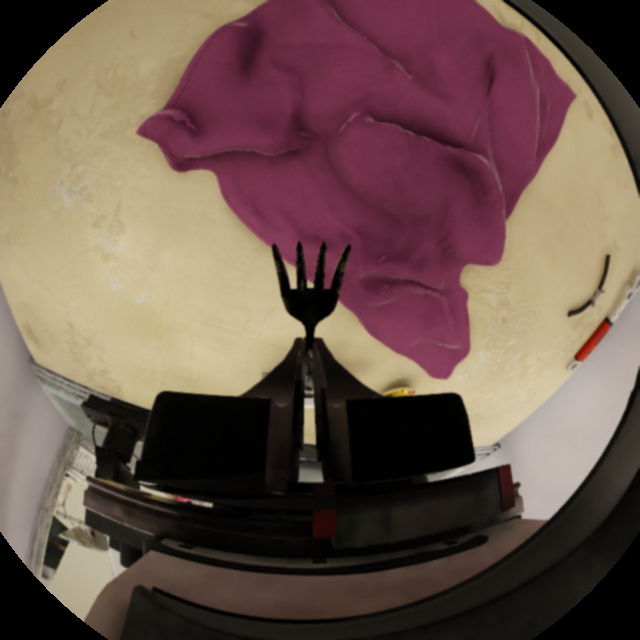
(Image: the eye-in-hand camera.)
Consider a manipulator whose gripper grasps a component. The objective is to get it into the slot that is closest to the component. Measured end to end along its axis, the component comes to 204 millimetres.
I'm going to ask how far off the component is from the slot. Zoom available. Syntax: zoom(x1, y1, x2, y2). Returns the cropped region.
zoom(260, 340, 360, 440)
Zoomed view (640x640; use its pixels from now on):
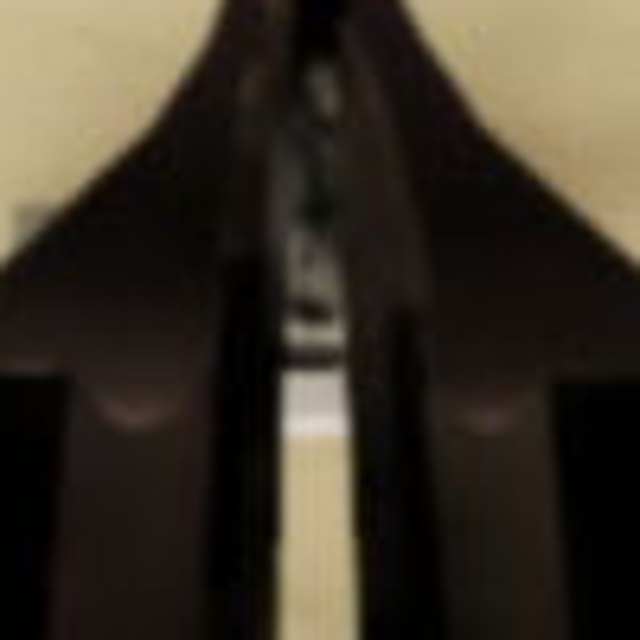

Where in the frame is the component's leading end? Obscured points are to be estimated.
(317, 325)

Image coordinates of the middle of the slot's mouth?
(305, 356)

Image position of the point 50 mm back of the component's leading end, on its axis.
(318, 245)

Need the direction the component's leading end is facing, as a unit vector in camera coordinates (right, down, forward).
[-0.04, 0.46, 0.89]

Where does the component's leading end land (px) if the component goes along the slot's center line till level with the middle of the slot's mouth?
(317, 325)

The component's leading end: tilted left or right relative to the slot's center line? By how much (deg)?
0°

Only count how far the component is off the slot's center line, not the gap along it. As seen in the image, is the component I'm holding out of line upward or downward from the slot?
upward

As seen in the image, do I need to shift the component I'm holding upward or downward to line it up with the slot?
downward

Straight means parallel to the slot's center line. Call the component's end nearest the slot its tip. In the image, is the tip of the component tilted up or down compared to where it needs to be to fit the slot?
down

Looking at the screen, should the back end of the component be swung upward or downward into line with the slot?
downward
